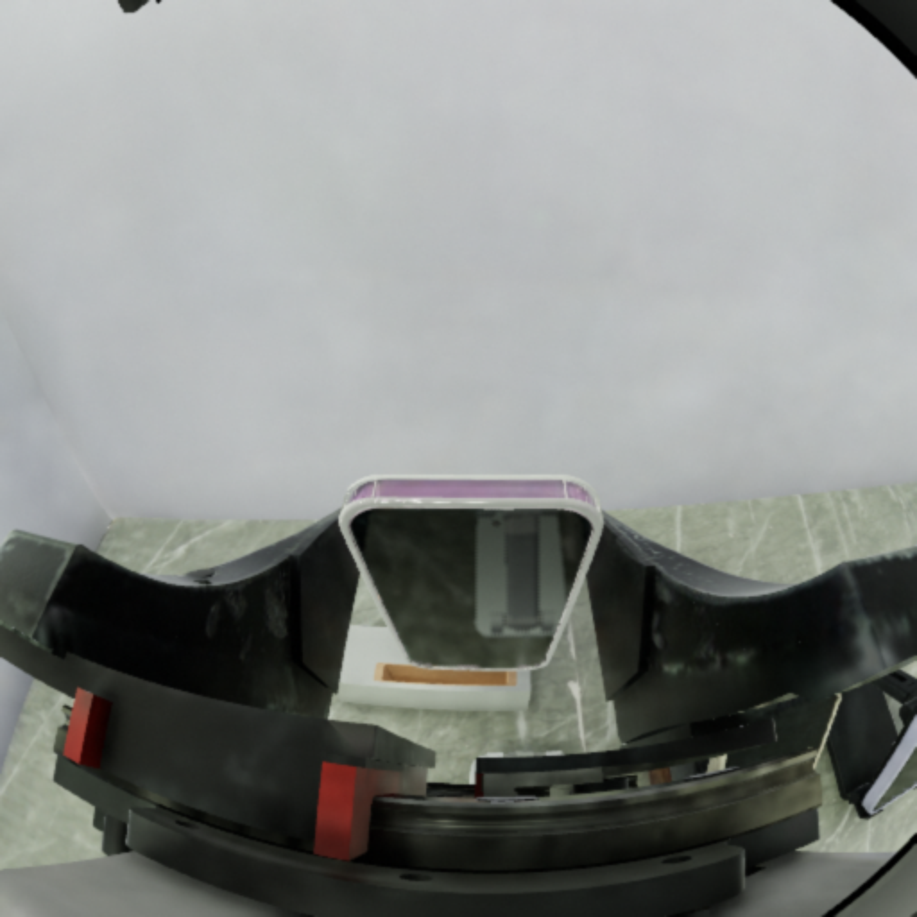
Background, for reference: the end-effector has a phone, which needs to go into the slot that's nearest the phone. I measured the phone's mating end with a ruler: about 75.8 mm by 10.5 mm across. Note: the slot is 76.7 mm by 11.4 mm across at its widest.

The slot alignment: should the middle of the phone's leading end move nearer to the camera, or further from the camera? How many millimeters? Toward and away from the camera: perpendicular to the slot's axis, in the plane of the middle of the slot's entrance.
7.4 mm further
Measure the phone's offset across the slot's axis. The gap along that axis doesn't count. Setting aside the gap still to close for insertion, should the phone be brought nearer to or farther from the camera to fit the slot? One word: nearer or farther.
farther
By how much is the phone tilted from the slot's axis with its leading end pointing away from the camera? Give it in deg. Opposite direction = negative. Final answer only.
6
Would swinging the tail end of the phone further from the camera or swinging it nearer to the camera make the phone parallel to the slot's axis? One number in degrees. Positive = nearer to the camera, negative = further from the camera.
-6
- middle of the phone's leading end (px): (477, 662)
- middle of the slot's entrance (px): (444, 675)
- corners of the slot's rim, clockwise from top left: (384, 664), (507, 667), (507, 684), (381, 680)
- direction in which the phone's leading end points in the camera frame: [0.05, 0.68, 0.73]
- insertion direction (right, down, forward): [0.08, 0.75, 0.65]
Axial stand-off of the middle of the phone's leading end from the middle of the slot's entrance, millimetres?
Hard to tell at this size: roughly 21 to 50 mm. A closer look would settle it.
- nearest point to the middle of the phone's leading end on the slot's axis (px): (439, 657)
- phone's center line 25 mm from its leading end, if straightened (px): (475, 643)
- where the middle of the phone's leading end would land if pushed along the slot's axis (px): (479, 680)
